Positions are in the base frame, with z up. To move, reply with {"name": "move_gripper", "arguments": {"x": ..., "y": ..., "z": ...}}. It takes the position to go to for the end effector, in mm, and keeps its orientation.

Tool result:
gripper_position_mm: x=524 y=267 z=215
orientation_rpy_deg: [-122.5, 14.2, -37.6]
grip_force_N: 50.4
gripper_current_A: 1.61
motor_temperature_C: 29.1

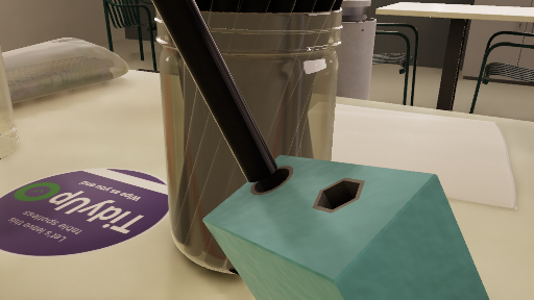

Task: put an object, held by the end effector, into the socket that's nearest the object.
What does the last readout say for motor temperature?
29.1 C
